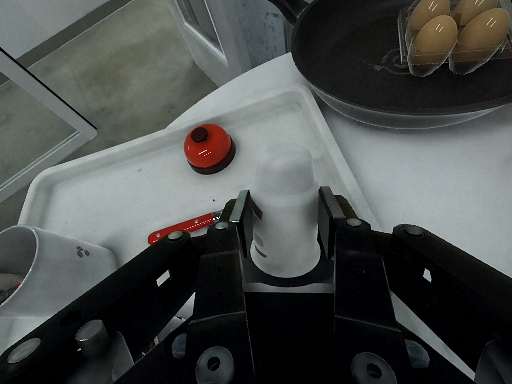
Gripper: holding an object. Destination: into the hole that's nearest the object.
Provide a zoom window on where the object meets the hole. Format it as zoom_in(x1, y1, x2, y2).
zoom_in(140, 80, 430, 370)
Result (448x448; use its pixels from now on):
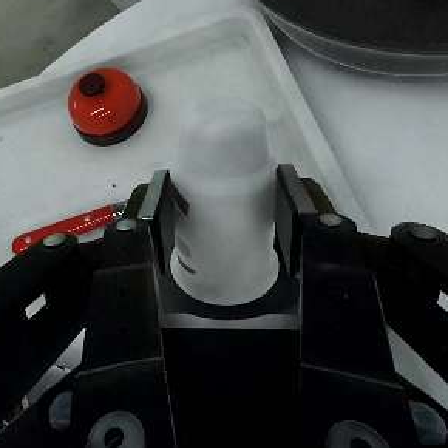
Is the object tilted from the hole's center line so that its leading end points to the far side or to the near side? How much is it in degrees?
near side, 11°
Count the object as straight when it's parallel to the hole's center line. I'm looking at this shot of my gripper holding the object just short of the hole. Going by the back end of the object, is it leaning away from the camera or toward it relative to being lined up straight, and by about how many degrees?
Away from the camera, 11°
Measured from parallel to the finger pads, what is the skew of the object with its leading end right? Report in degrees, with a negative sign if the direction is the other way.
-1
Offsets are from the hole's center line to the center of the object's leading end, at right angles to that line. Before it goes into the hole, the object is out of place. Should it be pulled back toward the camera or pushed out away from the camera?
Pushed out
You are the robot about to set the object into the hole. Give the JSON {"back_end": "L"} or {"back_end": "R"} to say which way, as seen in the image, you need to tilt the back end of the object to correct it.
{"back_end": "R"}
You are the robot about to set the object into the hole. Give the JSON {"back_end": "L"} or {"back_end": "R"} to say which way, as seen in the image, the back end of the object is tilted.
{"back_end": "L"}
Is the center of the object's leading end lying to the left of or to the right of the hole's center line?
left
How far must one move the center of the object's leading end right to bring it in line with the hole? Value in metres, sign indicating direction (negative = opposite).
+0.0166
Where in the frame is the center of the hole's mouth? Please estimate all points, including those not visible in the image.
(261, 263)
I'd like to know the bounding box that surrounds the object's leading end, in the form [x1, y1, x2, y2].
[170, 227, 278, 305]
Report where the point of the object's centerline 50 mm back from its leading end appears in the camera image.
(222, 160)
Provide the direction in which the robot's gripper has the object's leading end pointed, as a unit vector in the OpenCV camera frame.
[0.07, 0.86, 0.51]
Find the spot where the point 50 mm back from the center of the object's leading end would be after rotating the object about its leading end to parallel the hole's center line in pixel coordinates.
(225, 176)
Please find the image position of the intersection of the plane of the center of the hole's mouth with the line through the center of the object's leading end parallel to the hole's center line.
(223, 277)
